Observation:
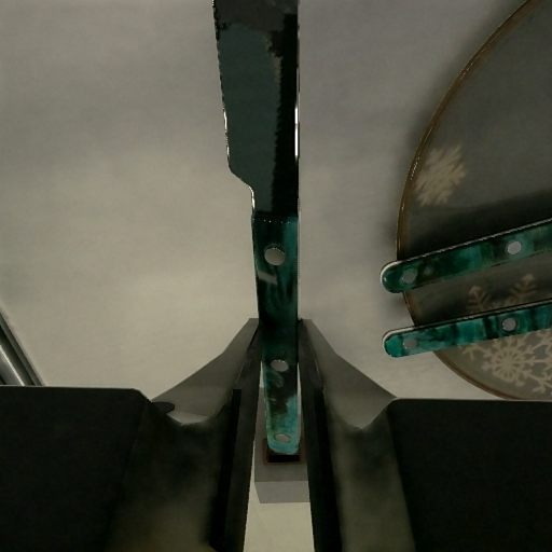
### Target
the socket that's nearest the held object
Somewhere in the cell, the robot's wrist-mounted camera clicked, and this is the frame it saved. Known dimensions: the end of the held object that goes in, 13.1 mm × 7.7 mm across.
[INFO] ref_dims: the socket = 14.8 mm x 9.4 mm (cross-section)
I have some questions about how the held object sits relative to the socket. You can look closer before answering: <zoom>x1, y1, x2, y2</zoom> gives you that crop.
<zoom>230, 380, 340, 490</zoom>
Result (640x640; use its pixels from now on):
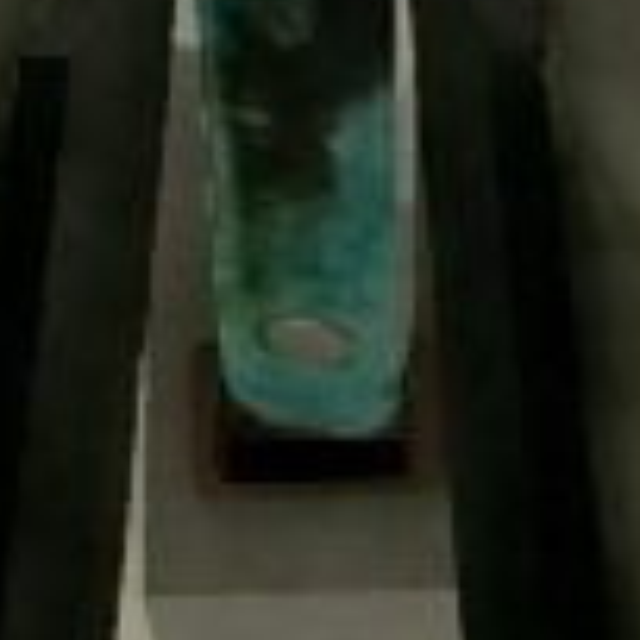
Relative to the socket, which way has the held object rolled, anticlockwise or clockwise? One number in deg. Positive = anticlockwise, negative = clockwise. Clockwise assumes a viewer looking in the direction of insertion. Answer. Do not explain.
-13
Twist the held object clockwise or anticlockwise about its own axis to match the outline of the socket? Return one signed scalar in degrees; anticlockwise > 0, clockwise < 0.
13
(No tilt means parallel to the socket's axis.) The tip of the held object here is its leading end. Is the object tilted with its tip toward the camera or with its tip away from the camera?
It's tilted 13° with its tip toward the camera.
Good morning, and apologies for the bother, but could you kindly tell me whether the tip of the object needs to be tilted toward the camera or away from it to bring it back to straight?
Away
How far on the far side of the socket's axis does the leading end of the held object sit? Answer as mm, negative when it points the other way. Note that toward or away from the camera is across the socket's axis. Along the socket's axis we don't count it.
1.8
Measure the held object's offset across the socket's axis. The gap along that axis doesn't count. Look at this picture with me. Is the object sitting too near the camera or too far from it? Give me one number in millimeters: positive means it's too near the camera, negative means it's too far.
-1.8 mm
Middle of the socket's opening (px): (313, 415)
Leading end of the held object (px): (319, 387)
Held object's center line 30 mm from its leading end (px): (312, 153)
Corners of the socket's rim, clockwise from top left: (213, 353), (410, 348), (416, 479), (214, 484)
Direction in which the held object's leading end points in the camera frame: [0.03, 0.77, 0.64]
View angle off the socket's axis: 16°
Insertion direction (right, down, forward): [0.03, 0.61, 0.80]
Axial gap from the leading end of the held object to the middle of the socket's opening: 0.9 mm
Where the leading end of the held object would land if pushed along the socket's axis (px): (319, 391)
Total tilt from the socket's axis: 13°
